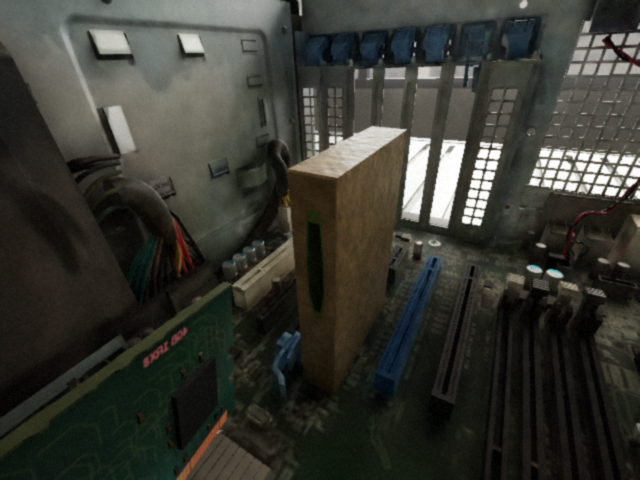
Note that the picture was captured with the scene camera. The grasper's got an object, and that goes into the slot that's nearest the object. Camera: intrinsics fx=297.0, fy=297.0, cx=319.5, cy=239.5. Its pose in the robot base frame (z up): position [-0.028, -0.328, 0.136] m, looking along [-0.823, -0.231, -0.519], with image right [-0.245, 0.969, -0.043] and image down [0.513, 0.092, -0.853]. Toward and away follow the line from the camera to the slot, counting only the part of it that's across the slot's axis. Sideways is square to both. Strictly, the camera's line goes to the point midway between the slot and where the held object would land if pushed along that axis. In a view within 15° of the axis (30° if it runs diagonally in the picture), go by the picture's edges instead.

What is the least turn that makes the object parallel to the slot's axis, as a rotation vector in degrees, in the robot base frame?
[4, 13, -13]
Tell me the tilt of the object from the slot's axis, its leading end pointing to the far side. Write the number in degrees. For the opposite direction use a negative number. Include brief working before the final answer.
If it were straight, the object would be seen about 69° from end-on
It's seen about 50° from end-on
Its rear end leans 69 - 50 = 19° to the near side, so its leading end points to the far side
Answer: 19
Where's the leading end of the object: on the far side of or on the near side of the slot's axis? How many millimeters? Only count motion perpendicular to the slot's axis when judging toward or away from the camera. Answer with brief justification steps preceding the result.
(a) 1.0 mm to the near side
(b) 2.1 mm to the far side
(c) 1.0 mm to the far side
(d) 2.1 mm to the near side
Leading end at (230, 349), slot at (315, 271)
Gap along the axis ≈ 33.3 mm
Pushed straight in, it lands at (313, 263)
Its miss has a component of 4.8 px to the near side
Scale that way ≈ 2.34 px/mm
Offset = 4.8 / 2.34 = 2.1 mm
Answer: d
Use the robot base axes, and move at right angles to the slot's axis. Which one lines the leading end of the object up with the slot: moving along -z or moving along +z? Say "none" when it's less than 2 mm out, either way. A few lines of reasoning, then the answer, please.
Move right ≈ 1.9 mm, along [0.22, 0.78, -0.59]
Move to the far side ≈ 2.1 mm, along [-0.16, -0.57, -0.81]
z: 1.9 × -0.59 + 2.1 × -0.81 = -2.8 mm
Answer: -z
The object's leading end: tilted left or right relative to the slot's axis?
Left
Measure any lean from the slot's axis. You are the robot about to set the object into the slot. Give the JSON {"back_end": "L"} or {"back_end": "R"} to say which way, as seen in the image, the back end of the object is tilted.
{"back_end": "R"}
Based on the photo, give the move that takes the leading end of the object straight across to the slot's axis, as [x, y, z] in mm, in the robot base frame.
[0.1, 0.3, -2.8]
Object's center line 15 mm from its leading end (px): (176, 409)
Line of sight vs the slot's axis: 48 degrees
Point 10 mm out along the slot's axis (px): (296, 292)
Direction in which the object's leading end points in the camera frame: [0.30, -0.30, 0.91]
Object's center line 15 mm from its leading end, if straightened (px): (165, 415)
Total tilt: 19 degrees
